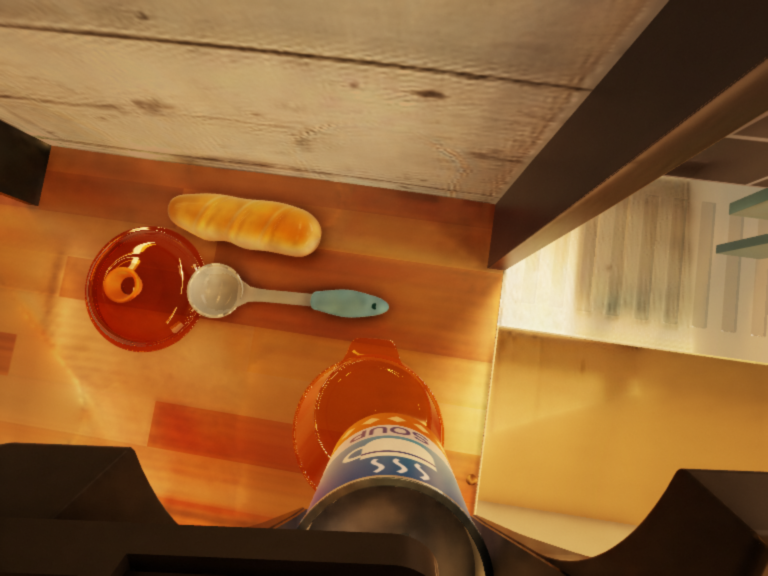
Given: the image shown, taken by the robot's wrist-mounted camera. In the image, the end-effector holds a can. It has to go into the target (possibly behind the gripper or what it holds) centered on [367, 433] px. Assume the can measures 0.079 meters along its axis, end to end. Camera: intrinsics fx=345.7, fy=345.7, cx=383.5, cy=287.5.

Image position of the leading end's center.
[388, 474]

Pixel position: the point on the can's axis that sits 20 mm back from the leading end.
[388, 493]

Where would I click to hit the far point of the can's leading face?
[379, 537]

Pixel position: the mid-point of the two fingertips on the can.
[385, 521]

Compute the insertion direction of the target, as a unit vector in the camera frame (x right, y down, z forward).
[0.04, 0.08, 1.00]

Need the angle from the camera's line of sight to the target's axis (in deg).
18.7

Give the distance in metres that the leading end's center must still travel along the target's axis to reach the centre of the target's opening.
0.003 m

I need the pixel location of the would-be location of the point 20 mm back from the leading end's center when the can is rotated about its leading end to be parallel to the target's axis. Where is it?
[387, 493]

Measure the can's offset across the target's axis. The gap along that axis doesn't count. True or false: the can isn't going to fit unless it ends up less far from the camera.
True

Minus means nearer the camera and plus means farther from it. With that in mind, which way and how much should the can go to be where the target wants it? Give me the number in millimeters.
-18 mm

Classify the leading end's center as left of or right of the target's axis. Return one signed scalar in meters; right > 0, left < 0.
0.015

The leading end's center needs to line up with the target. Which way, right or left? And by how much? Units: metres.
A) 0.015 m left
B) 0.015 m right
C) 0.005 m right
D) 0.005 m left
A
